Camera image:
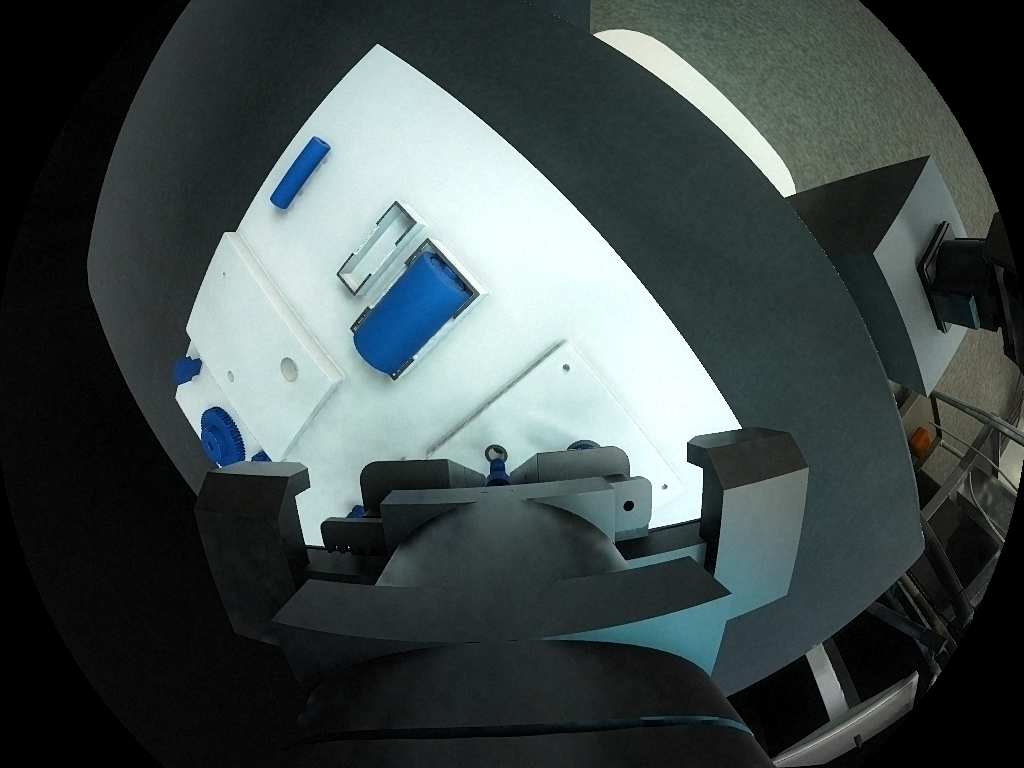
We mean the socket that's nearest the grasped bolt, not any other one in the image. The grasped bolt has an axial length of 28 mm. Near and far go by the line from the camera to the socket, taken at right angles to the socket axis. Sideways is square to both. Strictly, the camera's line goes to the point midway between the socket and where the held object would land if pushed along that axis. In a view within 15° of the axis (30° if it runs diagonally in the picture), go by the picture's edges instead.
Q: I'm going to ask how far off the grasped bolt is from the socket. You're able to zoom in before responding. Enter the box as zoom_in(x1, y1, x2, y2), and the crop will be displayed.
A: zoom_in(450, 420, 550, 520)
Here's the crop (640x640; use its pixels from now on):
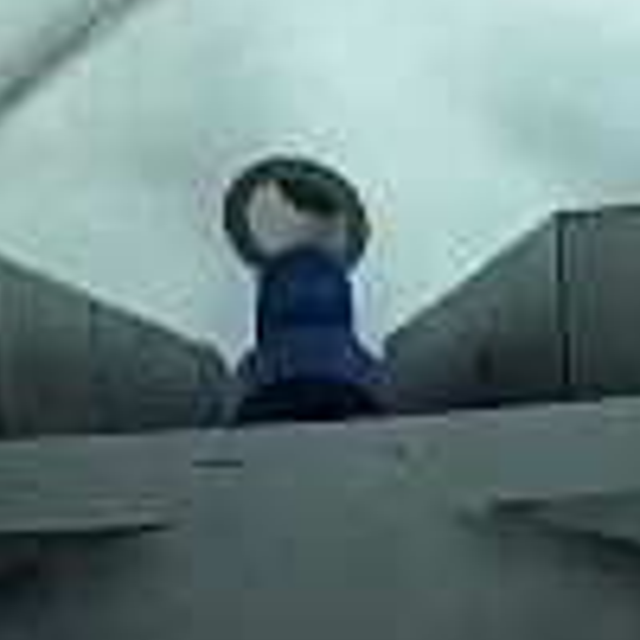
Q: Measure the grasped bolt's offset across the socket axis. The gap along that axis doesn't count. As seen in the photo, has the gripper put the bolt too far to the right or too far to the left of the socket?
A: It has put it too far to the right.
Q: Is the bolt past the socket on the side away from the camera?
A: Yes
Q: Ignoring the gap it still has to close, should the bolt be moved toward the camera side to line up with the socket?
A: Yes
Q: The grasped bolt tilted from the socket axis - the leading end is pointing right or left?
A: left
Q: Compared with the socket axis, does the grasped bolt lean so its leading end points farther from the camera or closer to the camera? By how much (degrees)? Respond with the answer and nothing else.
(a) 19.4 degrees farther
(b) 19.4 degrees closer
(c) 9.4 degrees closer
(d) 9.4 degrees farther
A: d
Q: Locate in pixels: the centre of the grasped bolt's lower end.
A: (304, 287)
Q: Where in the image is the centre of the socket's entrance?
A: (295, 223)
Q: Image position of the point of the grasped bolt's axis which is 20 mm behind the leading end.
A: (308, 396)
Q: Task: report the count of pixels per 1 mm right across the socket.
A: 11.4
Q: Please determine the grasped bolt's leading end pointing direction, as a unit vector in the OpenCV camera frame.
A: [-0.05, -0.21, 0.98]
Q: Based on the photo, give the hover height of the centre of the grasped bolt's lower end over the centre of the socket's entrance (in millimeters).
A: 7.3 mm
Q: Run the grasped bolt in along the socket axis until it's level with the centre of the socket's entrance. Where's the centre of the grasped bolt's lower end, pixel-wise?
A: (321, 247)
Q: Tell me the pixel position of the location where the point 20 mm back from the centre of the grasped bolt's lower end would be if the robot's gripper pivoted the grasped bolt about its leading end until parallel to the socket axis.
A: (250, 412)
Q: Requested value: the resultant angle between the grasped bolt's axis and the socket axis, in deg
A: 13.8 degrees
